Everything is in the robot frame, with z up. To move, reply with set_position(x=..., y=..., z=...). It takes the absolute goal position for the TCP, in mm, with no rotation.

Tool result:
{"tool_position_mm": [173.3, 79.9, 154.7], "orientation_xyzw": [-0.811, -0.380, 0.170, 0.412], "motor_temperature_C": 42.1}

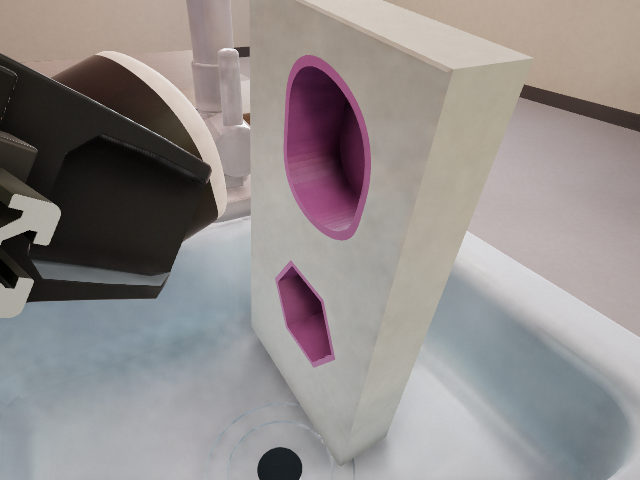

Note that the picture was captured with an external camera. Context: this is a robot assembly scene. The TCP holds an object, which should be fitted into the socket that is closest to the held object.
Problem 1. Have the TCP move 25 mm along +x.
set_position(x=198.3, y=79.9, z=154.7)
